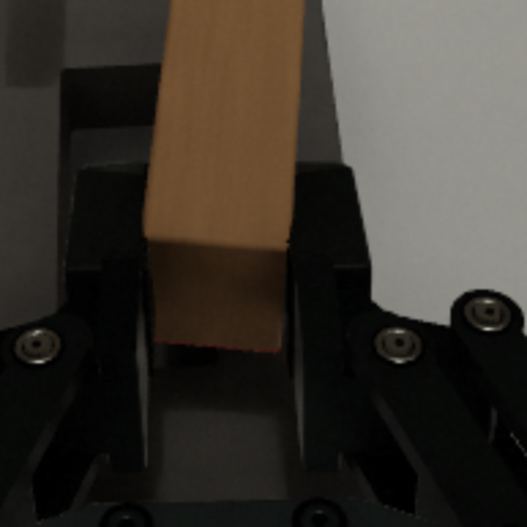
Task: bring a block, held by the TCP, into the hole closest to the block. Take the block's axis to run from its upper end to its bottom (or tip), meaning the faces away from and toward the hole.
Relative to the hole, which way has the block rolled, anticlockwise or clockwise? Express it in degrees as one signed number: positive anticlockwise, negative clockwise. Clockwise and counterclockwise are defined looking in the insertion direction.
-8

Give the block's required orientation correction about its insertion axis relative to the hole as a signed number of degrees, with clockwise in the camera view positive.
-8°

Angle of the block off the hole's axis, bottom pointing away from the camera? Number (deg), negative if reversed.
+2

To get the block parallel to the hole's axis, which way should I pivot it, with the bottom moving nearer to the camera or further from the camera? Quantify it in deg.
2° nearer

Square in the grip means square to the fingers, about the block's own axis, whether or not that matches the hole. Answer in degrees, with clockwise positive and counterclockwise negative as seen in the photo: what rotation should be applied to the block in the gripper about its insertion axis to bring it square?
-6°

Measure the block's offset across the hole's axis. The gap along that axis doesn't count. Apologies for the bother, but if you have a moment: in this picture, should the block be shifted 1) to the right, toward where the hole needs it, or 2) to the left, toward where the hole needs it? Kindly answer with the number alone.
2

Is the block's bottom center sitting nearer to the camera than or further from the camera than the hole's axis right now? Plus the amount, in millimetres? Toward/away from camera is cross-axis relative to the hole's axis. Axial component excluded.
6.6 mm nearer

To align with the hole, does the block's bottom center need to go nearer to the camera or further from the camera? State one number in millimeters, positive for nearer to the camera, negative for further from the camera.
-6.6

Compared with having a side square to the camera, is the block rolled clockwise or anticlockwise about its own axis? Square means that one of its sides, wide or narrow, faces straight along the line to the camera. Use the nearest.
Clockwise
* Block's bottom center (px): (227, 191)
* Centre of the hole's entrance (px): (133, 204)
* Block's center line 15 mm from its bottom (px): (228, 135)
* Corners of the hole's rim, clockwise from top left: (60, 68), (200, 61), (219, 364), (54, 372)
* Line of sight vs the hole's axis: 30°
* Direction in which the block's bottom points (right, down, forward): [0.03, 0.61, 0.79]
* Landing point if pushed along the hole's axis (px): (228, 238)
